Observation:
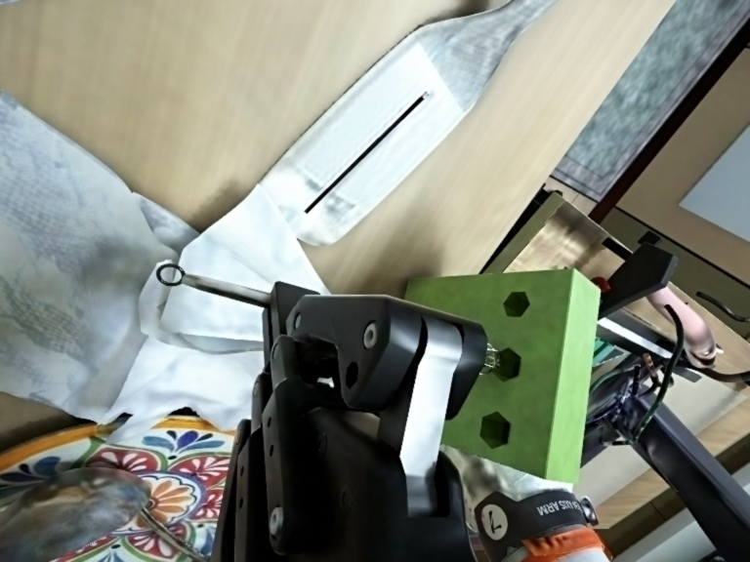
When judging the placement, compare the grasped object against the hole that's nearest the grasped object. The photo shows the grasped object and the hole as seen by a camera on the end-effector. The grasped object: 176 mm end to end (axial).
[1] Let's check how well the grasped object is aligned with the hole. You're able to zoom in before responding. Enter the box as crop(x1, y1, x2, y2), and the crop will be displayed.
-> crop(460, 320, 560, 420)
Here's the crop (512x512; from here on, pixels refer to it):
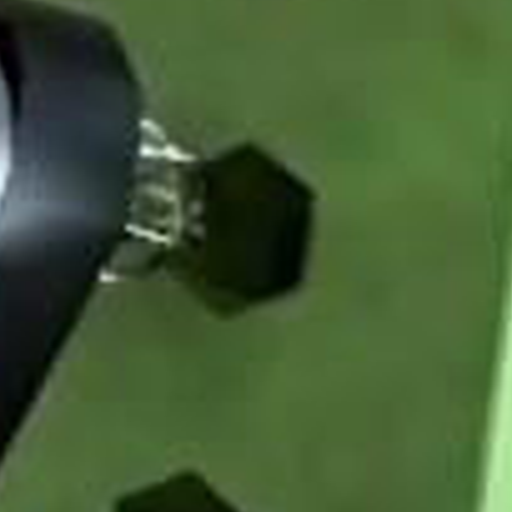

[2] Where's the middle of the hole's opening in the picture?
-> (235, 229)

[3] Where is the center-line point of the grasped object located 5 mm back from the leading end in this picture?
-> (161, 205)

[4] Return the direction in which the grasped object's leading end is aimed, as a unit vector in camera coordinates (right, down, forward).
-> [0.86, 0.28, 0.43]

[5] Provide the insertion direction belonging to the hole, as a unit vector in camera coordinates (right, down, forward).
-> [0.73, 0.35, 0.58]

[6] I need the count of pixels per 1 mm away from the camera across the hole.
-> 8.2

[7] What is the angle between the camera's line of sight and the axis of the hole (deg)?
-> 34

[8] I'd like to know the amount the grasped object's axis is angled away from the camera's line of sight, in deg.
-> 46

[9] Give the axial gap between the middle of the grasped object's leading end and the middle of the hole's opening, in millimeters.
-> 2.6

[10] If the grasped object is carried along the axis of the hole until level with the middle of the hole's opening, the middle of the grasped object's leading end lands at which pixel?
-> (208, 219)

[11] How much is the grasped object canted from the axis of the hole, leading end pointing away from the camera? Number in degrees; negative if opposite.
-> -10

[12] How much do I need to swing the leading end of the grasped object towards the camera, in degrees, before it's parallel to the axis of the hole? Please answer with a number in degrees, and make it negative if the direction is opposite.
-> -10

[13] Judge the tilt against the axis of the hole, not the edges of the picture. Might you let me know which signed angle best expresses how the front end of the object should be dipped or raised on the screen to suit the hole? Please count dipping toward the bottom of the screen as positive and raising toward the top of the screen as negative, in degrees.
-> +6°

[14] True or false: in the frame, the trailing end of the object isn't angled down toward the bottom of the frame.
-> False

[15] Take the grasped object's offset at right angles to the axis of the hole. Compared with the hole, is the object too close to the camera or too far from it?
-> Too far

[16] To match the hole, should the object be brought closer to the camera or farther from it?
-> Closer

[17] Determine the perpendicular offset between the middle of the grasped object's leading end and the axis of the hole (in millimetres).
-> 3.5
